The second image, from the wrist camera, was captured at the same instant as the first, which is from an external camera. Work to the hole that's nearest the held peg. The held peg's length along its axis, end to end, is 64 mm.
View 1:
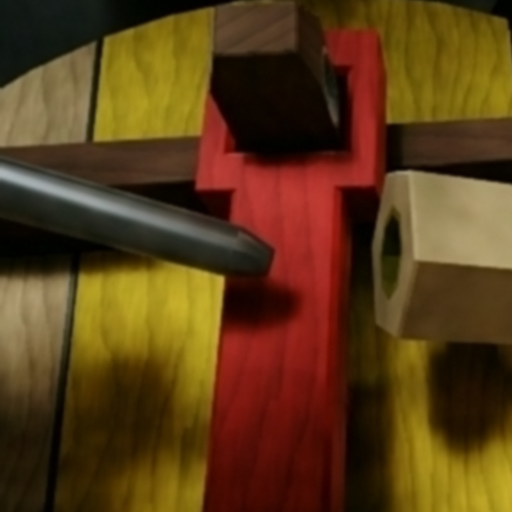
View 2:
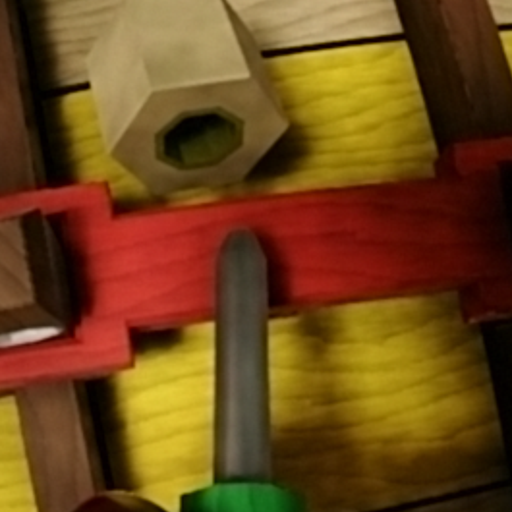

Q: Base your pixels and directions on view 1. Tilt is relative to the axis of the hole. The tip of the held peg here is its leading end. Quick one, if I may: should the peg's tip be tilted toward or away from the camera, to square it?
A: Away
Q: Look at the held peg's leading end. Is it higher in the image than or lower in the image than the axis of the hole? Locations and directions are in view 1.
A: lower
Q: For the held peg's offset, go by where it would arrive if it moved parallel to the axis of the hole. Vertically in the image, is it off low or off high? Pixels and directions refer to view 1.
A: Low
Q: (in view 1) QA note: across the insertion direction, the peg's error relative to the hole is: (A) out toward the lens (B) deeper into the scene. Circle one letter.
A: B
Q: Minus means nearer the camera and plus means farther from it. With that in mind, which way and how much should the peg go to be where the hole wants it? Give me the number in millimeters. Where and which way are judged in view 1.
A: -1 mm
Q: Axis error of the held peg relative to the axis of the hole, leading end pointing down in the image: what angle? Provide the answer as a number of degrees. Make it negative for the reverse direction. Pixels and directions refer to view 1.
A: 12
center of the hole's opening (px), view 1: (390, 252)
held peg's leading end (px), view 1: (272, 262)
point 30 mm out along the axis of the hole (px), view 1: (165, 232)
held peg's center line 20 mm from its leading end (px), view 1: (115, 218)
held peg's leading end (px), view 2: (239, 235)
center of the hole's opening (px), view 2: (199, 139)
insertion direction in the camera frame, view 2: [-0.21, -0.90, 0.38]
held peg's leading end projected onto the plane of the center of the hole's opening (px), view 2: (212, 147)
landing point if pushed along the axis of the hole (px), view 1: (388, 271)
